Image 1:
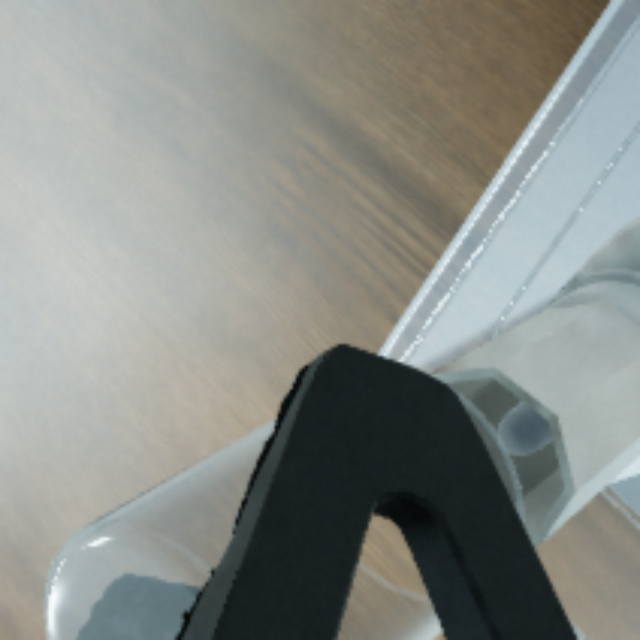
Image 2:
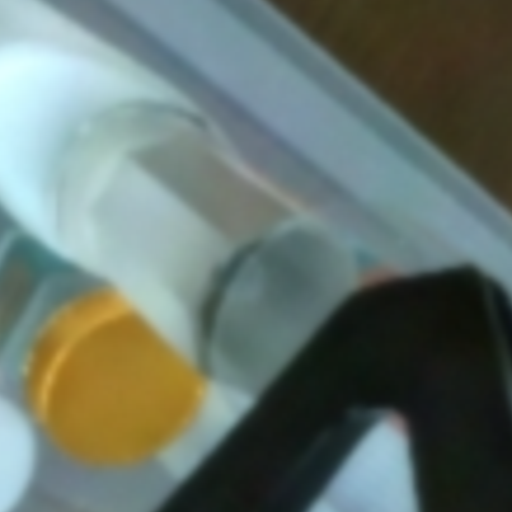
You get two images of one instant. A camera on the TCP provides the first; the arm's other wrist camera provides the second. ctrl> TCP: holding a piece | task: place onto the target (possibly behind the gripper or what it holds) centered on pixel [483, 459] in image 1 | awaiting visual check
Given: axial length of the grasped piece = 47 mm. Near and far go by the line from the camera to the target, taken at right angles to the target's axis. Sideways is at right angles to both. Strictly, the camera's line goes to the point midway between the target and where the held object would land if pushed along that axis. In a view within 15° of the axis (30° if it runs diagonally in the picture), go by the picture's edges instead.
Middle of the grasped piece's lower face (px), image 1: [409, 487]
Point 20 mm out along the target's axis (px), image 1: [399, 518]
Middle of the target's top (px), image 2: [278, 309]
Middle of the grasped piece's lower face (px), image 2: [329, 321]
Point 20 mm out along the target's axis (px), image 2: [361, 379]
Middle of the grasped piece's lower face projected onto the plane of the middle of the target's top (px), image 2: [280, 282]
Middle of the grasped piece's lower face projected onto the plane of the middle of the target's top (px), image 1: [458, 453]
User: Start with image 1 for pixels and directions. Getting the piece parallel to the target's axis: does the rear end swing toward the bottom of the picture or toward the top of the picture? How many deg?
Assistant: 1° up
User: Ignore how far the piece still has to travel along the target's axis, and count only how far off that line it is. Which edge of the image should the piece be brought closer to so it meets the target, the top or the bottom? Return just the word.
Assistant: bottom
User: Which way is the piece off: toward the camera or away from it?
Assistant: Away from the camera, 2.9 mm.
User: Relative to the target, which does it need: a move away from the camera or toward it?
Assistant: toward
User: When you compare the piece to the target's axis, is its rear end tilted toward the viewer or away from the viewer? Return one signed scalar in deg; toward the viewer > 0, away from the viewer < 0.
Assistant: 0
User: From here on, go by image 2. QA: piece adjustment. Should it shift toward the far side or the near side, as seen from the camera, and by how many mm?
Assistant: Far side, 2.5 mm
